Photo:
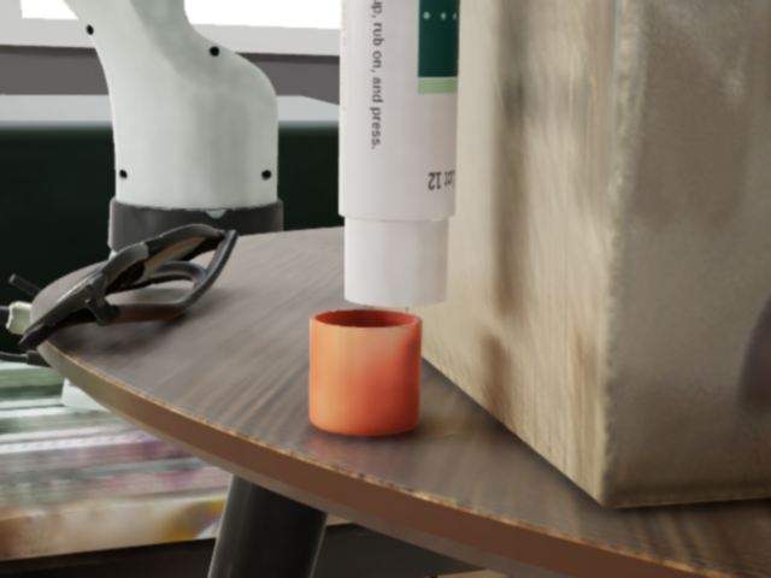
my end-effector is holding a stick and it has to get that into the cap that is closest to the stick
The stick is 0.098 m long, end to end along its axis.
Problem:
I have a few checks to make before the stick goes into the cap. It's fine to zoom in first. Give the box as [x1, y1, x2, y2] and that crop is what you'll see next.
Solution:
[120, 0, 600, 480]
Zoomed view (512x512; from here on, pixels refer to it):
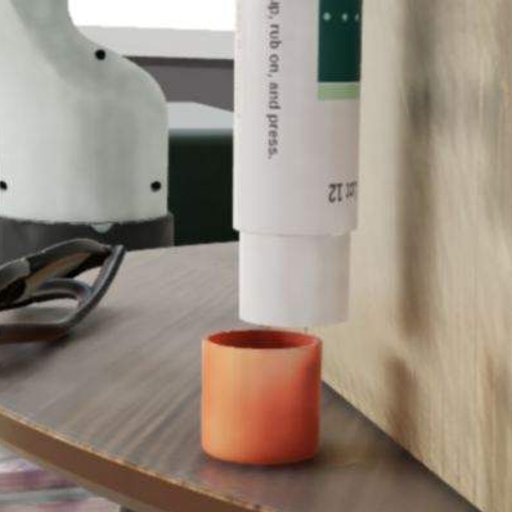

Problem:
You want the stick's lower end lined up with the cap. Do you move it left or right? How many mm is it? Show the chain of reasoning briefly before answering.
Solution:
Bottom at x=294, y=317, cap at x=262, y=339
Gap along the axis ≈ 6.2 mm
Pushed straight in, it lands at x=293, y=345
Its miss has a component of 31.3 px right
Scale that way ≈ 4.61 px/mm
Offset = 31.3 / 4.61 = 6.8 mm
Final answer: 6.8 mm left

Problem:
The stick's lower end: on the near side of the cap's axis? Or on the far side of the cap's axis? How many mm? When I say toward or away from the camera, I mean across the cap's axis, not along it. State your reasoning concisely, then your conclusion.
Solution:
Bottom at x=294, y=317, cap at x=262, y=339
Gap along the axis ≈ 6.2 mm
Pushed straight in, it lands at x=293, y=345
Its miss has a component of 5.5 px to the near side
Scale that way ≈ 0.81 px/mm
Offset = 5.5 / 0.81 = 6.8 mm
Final answer: 6.8 mm to the near side

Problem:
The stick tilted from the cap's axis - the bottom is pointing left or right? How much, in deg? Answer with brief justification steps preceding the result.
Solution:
Bottom at x=294, y=317
50 mm back along its center line: x=297, y=81
If it were straight, that would be at x=298, y=81
The difference has a component of 1.3 px left
At about 4.79 px/mm, that's 1.3 / 4.79 = 0.3 mm
Its top leans asin(0.3 / 50) = 0° that way
Final answer: 0°

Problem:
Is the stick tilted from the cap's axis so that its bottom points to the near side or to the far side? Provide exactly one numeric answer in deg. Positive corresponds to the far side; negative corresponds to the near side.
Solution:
1

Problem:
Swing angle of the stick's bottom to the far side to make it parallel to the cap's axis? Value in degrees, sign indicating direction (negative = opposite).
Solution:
-1

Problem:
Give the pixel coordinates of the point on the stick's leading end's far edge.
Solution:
x=293, y=307

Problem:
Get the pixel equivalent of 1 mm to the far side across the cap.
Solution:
0.8

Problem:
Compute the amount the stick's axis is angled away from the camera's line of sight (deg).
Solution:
80

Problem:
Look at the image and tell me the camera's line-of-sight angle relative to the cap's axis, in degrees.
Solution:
80

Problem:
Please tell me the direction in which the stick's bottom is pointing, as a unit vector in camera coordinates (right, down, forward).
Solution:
[-0.01, 0.98, 0.17]

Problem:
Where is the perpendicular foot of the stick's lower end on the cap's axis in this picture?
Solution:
x=262, y=311

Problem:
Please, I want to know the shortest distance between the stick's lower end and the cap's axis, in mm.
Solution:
9.6
